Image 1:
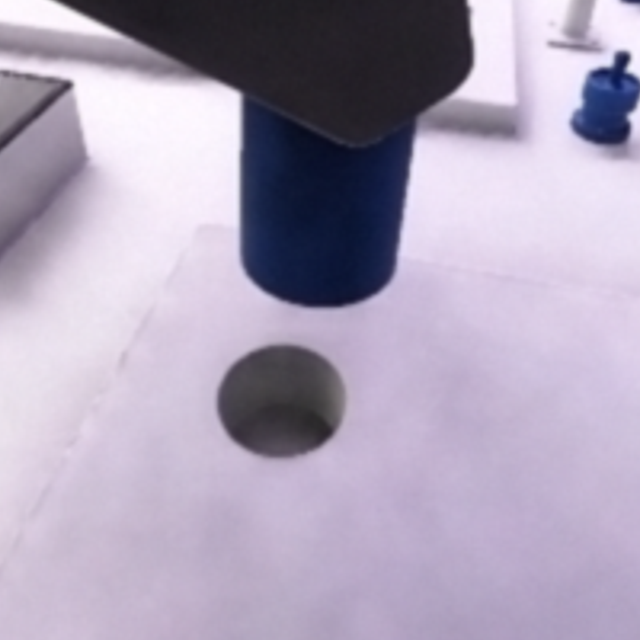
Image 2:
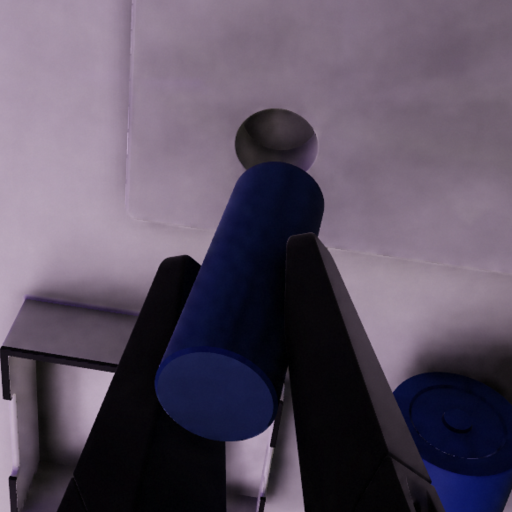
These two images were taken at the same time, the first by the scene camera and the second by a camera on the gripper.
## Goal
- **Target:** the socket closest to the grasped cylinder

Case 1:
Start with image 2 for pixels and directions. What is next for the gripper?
Swing the grasped cylinder's tail end 6° right, pivoting on its leading end. Move the grasped cylinder 1.8 mm left and 4.3 mm to the far side. Then guide it straight in.
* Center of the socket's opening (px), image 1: (282, 396)
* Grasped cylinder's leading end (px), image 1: (318, 258)
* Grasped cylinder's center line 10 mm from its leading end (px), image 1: (324, 176)
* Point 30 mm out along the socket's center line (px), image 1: (282, 221)
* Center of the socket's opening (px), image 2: (276, 146)
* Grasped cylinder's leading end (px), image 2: (278, 200)
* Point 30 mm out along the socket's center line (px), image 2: (264, 227)
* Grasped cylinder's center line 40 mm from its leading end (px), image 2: (229, 350)
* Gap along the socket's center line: 27.4 mm
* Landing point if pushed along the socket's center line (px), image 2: (287, 128)
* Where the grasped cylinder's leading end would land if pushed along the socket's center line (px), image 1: (311, 415)
